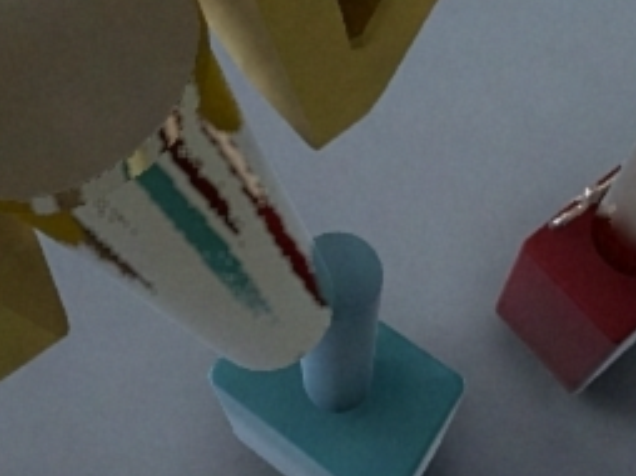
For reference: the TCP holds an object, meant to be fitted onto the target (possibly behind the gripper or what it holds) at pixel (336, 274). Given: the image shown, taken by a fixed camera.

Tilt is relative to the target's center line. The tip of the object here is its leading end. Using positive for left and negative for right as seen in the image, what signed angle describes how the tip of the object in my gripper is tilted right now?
-10°
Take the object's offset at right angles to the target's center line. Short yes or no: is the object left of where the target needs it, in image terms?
Yes
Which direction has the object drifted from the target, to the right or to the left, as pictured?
It has drifted to the left.
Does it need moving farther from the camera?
Yes.
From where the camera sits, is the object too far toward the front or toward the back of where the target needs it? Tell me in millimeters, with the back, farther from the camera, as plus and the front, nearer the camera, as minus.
-3 mm
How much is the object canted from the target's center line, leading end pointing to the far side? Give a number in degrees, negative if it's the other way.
4
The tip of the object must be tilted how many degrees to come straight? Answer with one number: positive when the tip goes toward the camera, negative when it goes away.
+4°
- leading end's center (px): (268, 301)
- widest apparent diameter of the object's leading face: 138 px
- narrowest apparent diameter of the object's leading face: 125 px
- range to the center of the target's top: 8.5 cm
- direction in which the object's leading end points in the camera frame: [0.13, 0.49, 0.86]
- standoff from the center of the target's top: 3 mm
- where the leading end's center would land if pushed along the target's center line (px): (271, 312)
